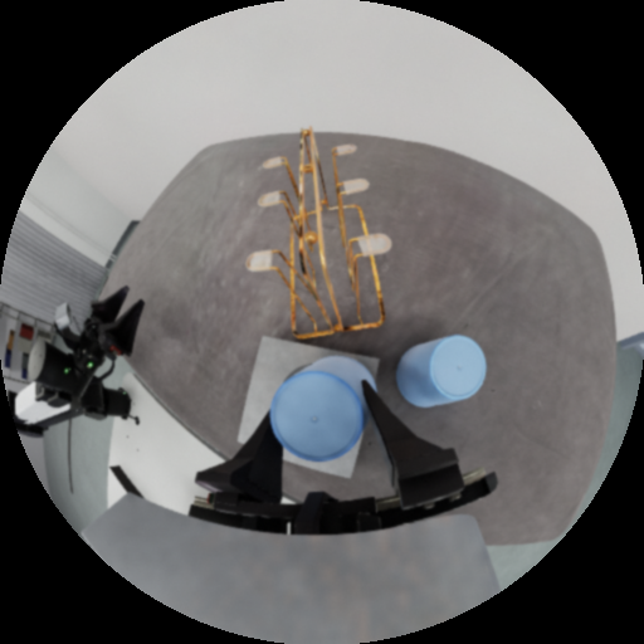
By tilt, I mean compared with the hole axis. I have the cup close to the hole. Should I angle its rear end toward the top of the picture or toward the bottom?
Top
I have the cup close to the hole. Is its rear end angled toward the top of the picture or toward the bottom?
Bottom
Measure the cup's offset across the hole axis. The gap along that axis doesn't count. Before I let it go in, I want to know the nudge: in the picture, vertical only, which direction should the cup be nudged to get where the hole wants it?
Down
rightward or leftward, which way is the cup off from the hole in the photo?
rightward
